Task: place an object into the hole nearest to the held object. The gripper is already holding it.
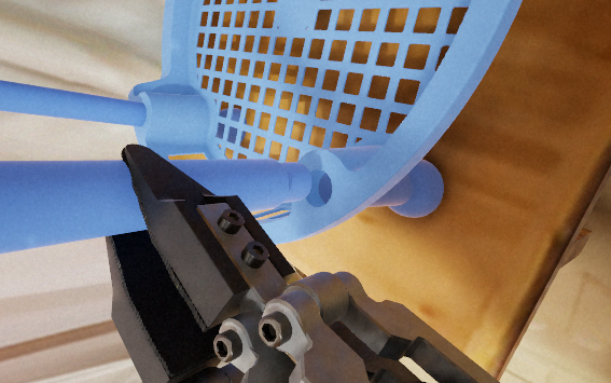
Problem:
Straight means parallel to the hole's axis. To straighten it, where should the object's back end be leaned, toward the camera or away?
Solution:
It should be leaned away from the camera.

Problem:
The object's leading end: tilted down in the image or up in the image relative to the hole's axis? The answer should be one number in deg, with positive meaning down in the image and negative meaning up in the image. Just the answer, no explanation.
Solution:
-4

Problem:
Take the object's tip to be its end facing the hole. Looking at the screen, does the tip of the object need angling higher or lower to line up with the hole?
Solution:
Lower

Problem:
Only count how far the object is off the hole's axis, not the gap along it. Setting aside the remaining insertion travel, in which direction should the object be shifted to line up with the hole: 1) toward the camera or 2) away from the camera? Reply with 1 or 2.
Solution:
2

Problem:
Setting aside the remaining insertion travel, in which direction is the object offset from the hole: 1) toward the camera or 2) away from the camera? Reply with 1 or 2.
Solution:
1

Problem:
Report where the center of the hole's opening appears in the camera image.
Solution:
(317, 188)

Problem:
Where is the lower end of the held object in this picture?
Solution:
(297, 181)

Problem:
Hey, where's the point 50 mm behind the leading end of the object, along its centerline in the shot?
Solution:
(216, 188)

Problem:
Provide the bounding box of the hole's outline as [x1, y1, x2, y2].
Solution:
[303, 169, 332, 207]

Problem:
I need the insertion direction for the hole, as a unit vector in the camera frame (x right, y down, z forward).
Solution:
[0.72, -0.01, 0.70]

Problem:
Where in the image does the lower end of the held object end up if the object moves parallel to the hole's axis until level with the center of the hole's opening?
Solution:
(319, 181)

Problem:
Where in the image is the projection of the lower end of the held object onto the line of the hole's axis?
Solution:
(294, 188)
